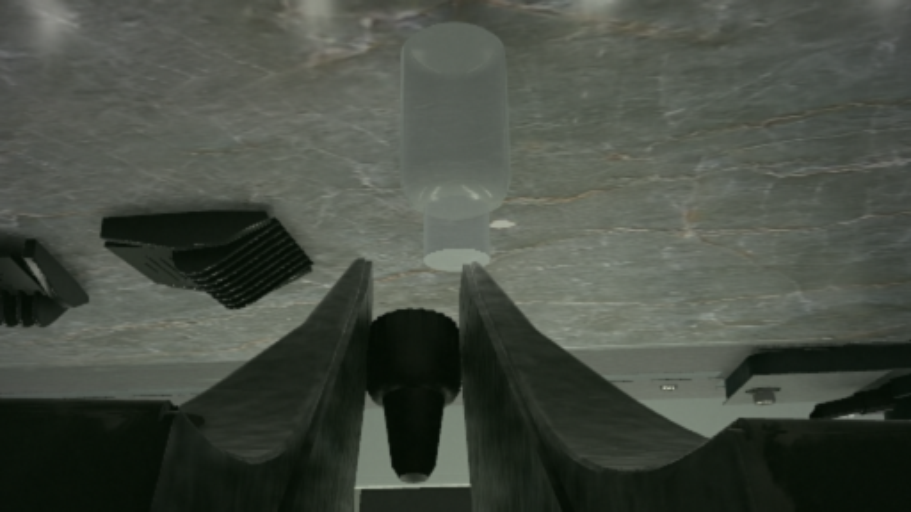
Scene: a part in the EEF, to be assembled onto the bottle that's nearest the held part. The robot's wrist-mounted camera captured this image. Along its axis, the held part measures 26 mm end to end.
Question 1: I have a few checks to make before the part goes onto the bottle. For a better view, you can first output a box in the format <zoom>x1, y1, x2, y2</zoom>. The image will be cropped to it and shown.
<zoom>310, 102, 720, 512</zoom>
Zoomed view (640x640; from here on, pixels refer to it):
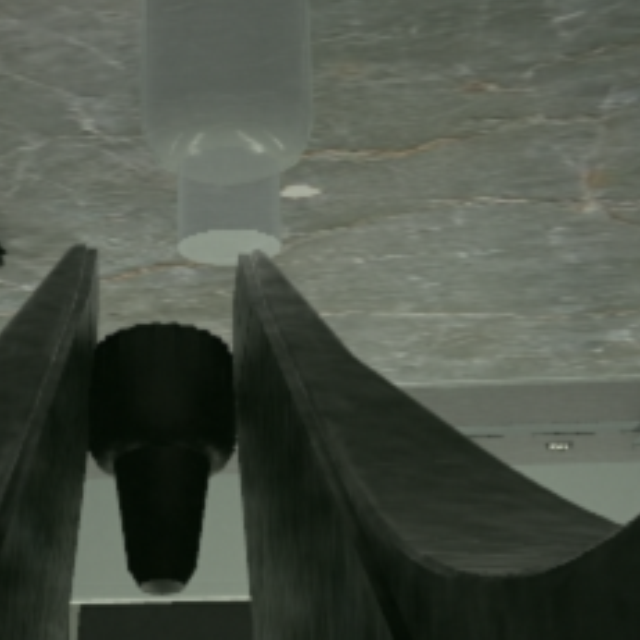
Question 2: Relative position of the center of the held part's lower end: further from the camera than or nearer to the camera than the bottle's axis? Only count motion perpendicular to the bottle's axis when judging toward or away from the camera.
Nearer
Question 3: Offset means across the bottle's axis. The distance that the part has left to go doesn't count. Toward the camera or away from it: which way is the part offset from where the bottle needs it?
Toward
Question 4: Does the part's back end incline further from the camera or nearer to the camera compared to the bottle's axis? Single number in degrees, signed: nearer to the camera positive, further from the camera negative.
13
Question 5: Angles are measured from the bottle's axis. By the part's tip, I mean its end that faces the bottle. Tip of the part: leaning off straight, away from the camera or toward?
Away
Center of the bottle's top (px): (229, 247)
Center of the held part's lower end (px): (162, 357)
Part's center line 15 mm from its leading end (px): (162, 487)
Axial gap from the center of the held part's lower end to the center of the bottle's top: 13 mm
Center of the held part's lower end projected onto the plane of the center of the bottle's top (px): (162, 244)
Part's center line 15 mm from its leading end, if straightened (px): (161, 496)
